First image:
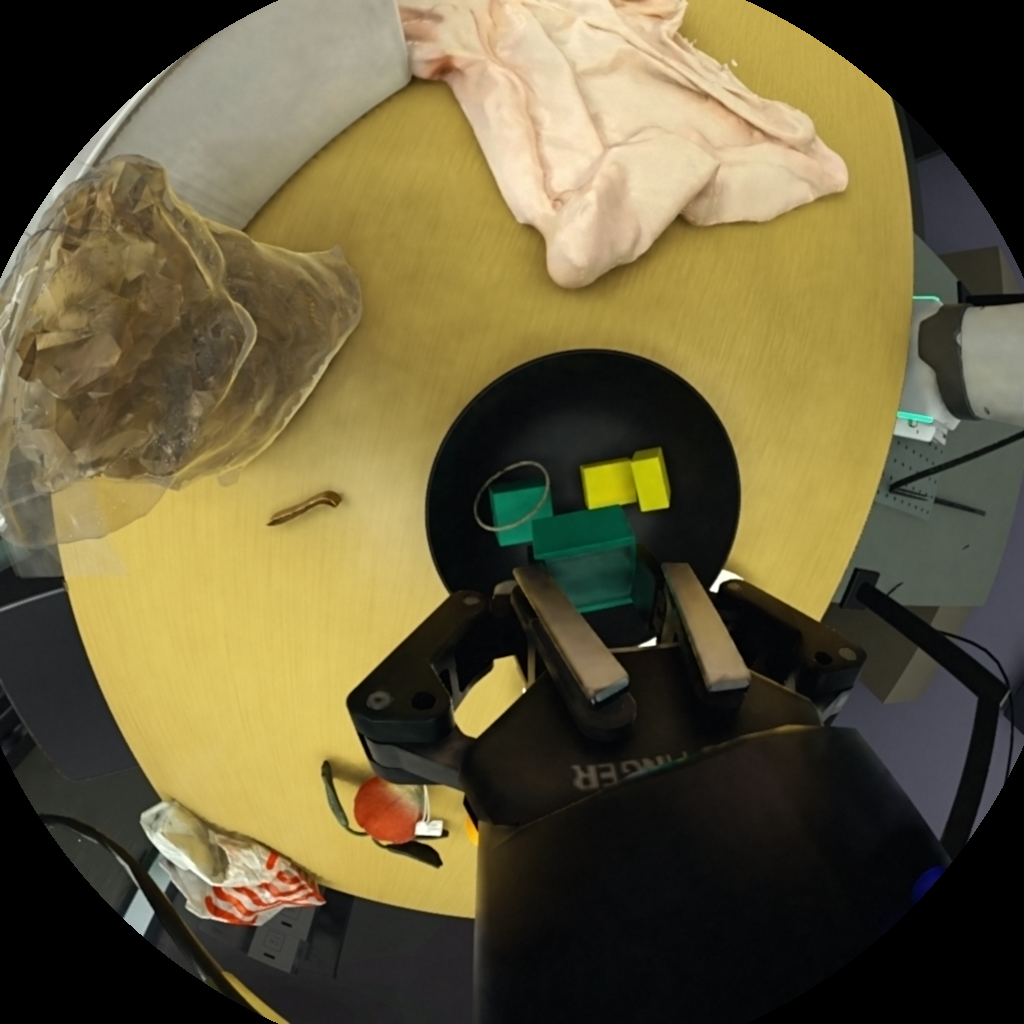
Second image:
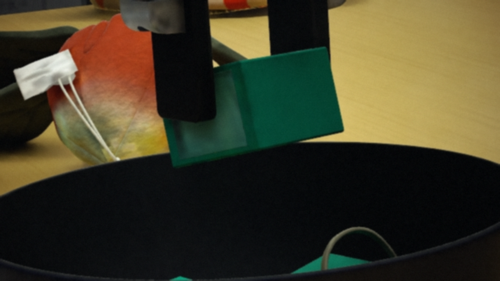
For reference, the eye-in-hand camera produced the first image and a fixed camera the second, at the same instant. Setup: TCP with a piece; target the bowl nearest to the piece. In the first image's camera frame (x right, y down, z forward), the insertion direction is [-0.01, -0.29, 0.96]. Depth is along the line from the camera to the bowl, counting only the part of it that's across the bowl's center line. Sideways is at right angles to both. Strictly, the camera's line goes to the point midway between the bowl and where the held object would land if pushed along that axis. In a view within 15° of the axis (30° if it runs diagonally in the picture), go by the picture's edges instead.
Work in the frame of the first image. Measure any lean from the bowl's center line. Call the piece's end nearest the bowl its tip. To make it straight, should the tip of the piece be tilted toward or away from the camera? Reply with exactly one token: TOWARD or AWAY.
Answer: AWAY
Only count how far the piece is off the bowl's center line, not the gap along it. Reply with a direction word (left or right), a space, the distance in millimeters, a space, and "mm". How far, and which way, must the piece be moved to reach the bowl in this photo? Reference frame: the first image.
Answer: right 11.4 mm
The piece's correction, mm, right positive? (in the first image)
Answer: 11.4 mm
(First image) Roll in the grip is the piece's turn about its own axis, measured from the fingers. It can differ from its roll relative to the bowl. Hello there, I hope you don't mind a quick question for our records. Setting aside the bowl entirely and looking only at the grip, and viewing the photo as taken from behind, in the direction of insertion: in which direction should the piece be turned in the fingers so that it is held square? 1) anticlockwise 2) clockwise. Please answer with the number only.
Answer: 2
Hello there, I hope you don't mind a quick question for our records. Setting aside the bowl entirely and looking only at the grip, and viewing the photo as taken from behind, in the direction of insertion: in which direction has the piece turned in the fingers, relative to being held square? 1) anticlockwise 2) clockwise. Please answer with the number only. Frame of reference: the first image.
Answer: 1
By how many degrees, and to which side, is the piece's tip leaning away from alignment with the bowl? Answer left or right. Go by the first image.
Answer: 8 degrees, right
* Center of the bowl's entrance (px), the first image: [596, 523]
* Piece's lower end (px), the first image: [580, 543]
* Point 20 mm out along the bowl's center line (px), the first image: [605, 537]
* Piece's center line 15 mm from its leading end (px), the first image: [585, 563]
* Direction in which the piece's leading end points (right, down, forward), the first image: [0.00, -0.52, 0.86]
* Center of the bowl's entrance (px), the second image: [246, 201]
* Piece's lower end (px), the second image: [259, 150]
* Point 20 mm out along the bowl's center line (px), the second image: [241, 136]
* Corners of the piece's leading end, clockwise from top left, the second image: [172, 168], [260, 149], [345, 131], [258, 150]
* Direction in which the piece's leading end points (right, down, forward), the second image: [0.21, 0.98, 0.00]
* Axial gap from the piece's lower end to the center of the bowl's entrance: 13.4 mm
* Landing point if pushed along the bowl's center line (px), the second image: [262, 193]
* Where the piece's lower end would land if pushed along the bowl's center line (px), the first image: [575, 533]
